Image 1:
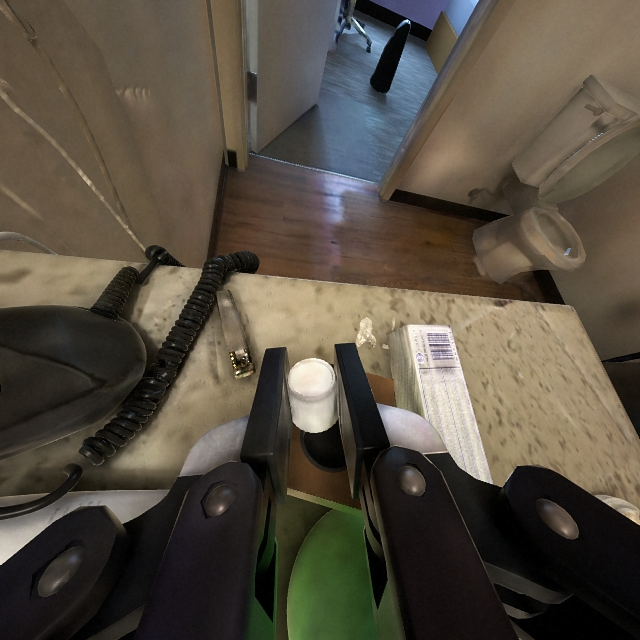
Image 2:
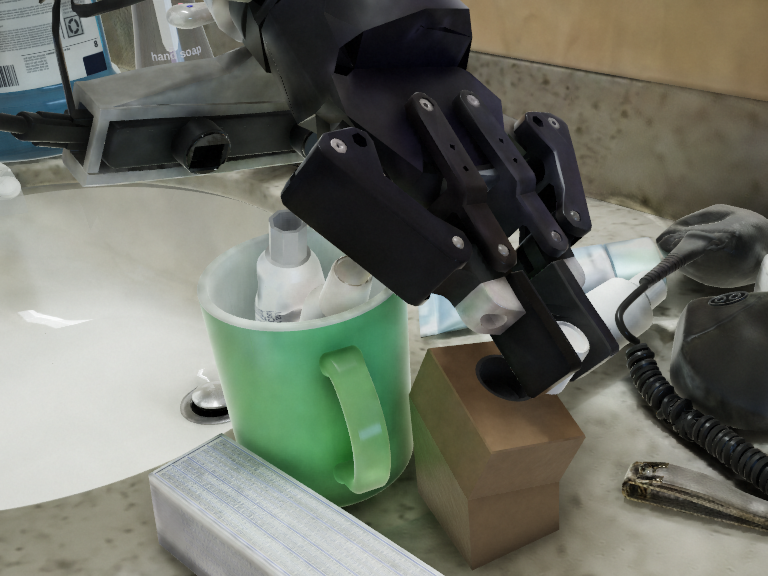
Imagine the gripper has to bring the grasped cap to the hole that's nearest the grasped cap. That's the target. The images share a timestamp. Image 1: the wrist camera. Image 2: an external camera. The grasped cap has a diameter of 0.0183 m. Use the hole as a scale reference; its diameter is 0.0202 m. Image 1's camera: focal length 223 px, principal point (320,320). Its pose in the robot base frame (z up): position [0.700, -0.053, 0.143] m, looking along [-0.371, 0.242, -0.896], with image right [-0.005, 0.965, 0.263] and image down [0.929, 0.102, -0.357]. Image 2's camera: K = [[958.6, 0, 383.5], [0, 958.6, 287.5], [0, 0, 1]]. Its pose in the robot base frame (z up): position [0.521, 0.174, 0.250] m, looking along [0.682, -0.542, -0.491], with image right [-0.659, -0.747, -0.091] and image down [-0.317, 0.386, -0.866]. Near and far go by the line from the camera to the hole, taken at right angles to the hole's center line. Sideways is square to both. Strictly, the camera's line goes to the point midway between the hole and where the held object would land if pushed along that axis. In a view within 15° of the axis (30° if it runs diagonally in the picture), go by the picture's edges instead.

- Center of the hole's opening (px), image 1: (331,435)
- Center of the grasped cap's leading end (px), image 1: (314,407)
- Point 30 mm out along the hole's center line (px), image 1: (346,402)
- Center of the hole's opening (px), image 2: (506,377)
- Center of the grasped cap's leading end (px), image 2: (540,375)
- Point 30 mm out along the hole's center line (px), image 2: (538,313)
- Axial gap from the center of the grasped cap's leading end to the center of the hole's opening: 6 mm
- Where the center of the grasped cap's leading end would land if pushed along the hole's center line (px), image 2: (534,386)
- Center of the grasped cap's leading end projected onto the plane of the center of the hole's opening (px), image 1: (313,413)

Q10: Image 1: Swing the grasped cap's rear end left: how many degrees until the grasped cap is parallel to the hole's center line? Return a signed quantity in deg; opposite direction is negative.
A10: -8.3

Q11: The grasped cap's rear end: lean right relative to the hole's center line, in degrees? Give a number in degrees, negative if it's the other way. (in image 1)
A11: -8.3

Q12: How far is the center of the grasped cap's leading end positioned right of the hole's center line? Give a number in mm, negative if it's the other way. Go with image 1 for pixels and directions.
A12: -9

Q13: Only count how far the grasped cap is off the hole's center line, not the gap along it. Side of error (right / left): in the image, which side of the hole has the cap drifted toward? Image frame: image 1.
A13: Left

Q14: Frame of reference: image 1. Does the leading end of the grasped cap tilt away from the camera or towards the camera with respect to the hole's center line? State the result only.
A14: Towards

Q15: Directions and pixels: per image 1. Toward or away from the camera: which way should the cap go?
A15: Toward the camera

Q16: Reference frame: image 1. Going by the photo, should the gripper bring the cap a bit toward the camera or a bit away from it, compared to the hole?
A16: A bit toward the camera, 5 mm.
